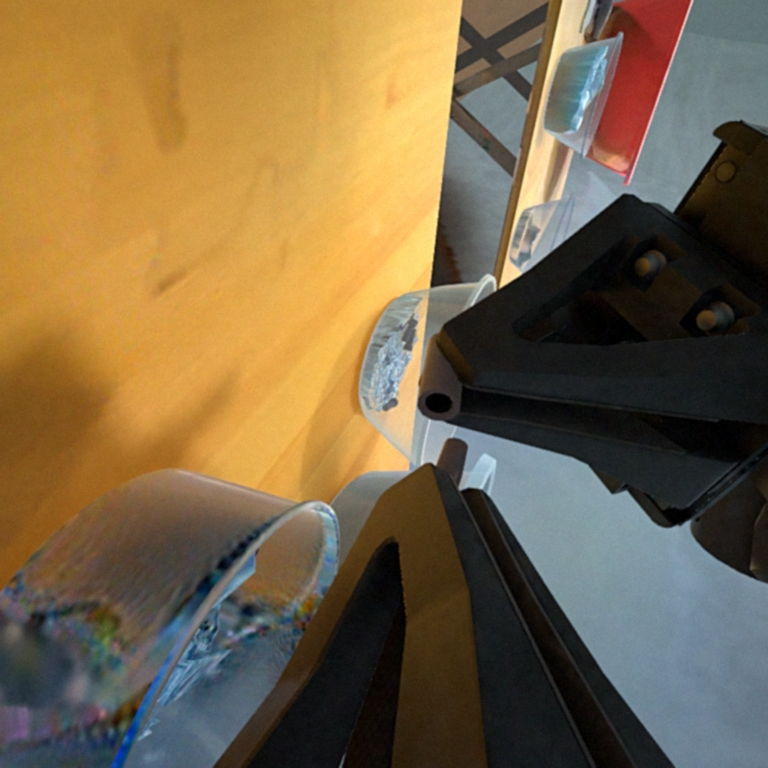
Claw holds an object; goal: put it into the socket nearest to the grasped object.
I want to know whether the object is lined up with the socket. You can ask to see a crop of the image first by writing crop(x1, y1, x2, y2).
crop(400, 380, 520, 500)
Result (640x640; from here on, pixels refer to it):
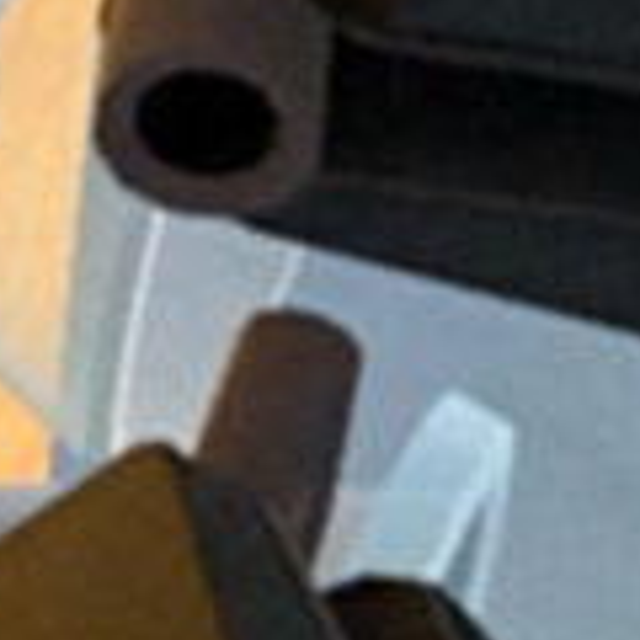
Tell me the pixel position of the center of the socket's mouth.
(205, 135)
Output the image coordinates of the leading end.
(300, 348)
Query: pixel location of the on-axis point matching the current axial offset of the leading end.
(186, 269)
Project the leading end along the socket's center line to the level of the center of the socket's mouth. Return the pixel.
(314, 211)
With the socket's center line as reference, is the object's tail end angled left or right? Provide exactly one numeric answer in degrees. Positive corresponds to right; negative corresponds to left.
-8
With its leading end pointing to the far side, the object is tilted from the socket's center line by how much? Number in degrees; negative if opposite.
-8
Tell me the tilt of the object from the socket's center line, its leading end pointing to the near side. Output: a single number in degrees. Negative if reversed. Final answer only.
+8
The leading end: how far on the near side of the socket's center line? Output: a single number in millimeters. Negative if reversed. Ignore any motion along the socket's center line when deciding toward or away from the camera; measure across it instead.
-3.1
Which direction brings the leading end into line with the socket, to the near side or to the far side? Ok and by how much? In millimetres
near side, 3.1 mm
